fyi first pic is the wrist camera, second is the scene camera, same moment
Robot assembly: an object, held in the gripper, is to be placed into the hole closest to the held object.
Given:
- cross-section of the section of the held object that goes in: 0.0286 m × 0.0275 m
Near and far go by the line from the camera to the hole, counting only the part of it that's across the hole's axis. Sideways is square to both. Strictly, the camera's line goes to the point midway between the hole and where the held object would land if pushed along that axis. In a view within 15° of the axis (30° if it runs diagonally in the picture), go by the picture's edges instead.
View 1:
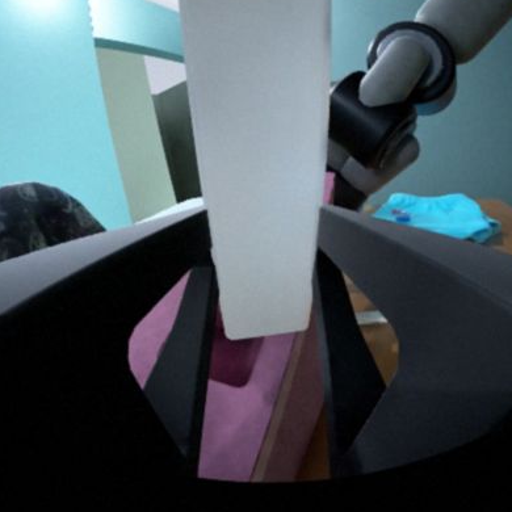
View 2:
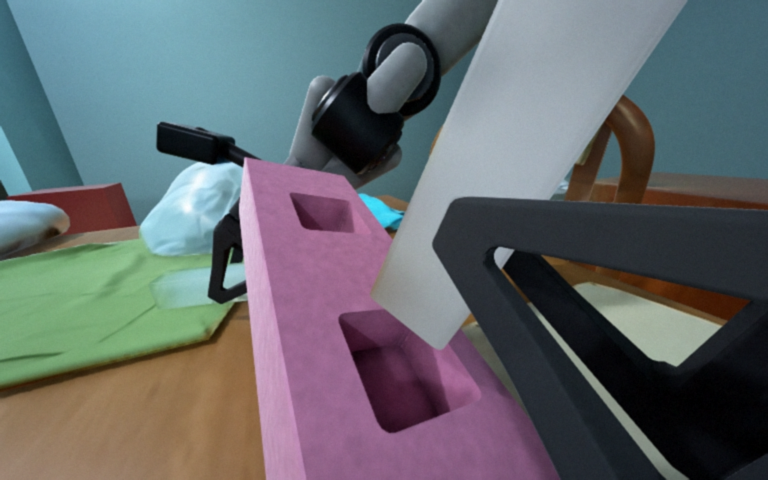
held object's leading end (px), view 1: [261, 305]
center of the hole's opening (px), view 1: [215, 334]
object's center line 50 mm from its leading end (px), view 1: [255, 170]
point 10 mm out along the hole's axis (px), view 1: [210, 316]
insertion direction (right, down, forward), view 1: [0.07, 0.71, 0.70]
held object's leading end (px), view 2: [421, 305]
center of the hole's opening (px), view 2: [407, 354]
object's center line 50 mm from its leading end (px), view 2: [498, 164]
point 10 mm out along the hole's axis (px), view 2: [422, 331]
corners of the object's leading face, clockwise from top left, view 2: [366, 295], [407, 270], [470, 313], [441, 356]
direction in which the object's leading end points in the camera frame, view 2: [-0.34, 0.83, 0.44]
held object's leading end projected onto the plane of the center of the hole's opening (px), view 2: [417, 312]
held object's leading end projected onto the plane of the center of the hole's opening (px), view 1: [261, 311]
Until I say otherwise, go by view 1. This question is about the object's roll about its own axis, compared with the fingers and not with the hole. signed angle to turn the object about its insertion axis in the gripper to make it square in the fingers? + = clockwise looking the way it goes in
+11°
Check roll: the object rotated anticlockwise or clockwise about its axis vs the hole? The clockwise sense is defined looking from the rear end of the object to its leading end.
anticlockwise
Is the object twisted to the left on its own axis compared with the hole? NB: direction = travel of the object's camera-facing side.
no
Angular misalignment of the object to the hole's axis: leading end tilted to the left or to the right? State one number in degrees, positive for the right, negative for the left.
-1
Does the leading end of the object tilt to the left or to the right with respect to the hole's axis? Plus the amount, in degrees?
left, 1 degree
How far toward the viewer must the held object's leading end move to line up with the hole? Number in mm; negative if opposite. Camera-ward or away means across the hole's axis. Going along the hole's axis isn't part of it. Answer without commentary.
6.7
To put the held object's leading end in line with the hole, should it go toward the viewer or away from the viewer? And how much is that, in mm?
toward, 6.7 mm
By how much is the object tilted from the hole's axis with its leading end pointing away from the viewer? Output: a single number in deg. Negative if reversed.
-2
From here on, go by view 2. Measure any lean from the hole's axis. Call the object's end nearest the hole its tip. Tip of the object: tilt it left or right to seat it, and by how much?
Left by 2°
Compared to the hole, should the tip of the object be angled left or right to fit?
Left.
